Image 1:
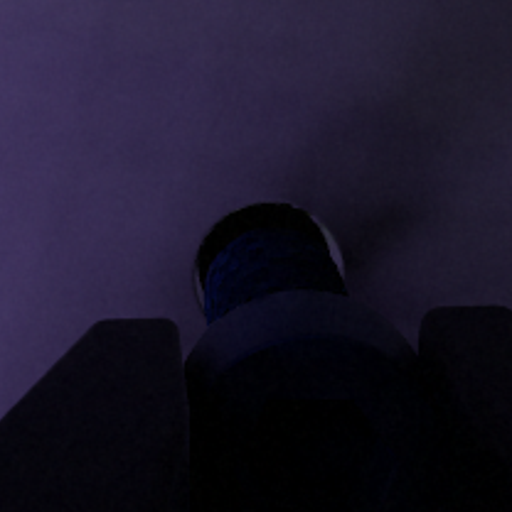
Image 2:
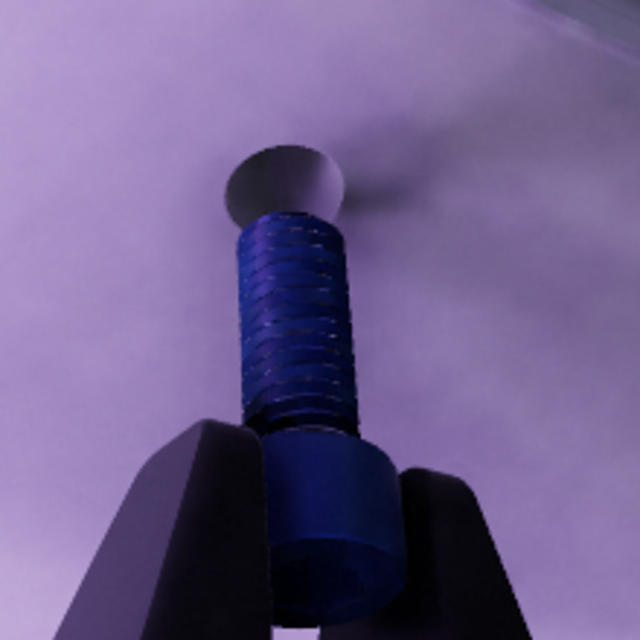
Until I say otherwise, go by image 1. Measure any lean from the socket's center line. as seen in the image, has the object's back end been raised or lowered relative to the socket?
it's been lowered.

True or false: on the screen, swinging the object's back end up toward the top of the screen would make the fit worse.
False

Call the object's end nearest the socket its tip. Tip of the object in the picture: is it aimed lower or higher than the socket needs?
higher

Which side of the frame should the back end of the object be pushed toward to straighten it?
Left
